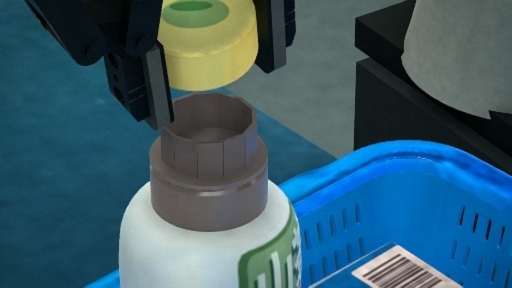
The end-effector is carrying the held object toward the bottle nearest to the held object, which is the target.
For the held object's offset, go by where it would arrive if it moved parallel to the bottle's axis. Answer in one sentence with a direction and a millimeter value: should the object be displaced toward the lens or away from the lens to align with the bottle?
It should be displaced 2.0 mm away from the lens.
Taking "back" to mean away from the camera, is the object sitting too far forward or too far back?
too far forward
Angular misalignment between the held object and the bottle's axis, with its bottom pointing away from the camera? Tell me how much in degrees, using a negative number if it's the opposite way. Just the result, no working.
12
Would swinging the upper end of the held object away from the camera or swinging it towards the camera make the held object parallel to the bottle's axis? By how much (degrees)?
12° away
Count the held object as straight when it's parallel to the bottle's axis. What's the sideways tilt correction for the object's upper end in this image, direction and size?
Right, 4°
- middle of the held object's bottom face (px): (199, 52)
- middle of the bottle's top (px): (208, 117)
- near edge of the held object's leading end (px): (200, 93)
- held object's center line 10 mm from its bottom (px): (197, 30)
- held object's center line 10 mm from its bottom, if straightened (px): (199, 26)
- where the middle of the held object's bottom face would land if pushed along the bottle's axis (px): (200, 120)
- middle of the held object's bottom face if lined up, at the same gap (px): (207, 49)
